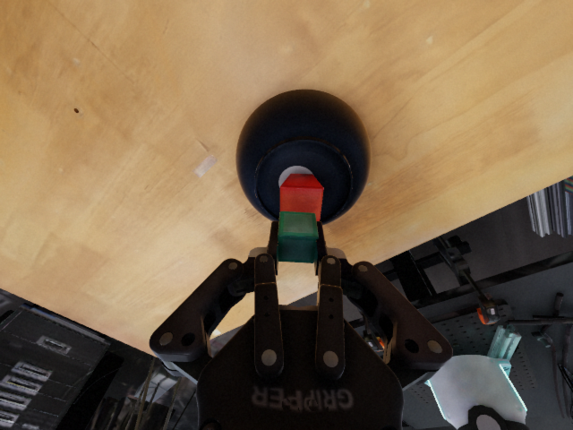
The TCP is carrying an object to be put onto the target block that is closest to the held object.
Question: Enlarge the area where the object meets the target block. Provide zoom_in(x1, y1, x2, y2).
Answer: zoom_in(240, 160, 350, 270)
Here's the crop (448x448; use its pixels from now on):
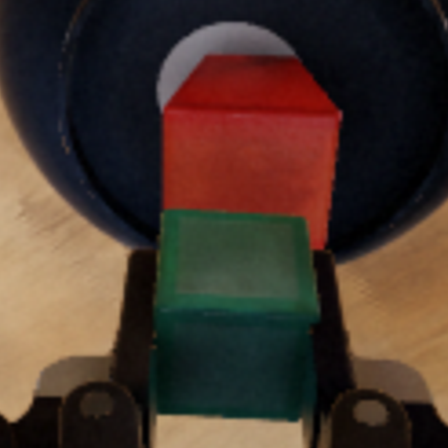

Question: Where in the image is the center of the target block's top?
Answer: (247, 183)

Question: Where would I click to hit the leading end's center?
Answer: (229, 264)

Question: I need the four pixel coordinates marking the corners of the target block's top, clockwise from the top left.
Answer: (162, 107), (341, 114), (324, 253), (162, 246)

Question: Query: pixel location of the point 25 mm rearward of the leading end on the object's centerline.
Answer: (231, 351)

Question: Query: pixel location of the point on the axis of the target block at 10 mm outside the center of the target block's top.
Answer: (247, 208)

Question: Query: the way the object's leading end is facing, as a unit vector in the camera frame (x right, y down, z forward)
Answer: [0.02, -0.59, 0.81]

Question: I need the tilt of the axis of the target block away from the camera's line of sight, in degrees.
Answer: 33 deg

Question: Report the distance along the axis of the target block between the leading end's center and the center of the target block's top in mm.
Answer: 34.1 mm

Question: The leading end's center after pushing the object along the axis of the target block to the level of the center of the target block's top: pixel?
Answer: (231, 174)

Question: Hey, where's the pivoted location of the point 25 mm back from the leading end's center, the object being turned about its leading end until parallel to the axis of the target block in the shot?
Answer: (228, 349)

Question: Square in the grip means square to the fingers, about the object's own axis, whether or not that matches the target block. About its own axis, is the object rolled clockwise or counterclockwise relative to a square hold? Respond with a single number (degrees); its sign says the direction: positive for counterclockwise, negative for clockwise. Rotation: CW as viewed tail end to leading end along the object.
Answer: -3

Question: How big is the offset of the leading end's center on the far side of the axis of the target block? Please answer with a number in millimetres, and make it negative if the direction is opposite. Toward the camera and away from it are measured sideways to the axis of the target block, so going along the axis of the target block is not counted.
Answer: -2.7

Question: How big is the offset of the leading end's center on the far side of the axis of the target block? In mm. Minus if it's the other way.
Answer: -2.7

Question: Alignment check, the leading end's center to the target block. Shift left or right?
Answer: Right

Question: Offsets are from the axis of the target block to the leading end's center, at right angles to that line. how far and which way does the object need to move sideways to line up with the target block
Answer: 3.8 mm right
